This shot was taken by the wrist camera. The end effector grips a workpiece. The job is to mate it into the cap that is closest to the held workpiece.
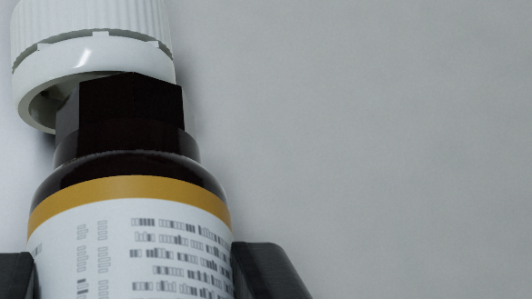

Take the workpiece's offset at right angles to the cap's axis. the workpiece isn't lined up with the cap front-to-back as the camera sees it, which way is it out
forward, toward the camera
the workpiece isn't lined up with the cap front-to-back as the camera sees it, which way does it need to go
back, away from the camera
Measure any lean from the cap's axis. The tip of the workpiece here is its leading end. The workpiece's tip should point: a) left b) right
a
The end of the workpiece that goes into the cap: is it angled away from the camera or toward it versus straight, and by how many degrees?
Away from the camera, 10°
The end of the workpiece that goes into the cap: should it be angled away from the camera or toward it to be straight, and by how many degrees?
Toward the camera, 10°
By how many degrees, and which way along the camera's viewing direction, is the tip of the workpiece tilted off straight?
10° away from the camera
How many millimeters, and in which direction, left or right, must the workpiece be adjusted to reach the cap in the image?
4 mm, left
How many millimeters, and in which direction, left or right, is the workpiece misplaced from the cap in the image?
4 mm, right
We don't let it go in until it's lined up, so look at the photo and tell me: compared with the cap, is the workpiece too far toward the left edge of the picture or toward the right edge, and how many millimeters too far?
Toward the right edge, 4 mm
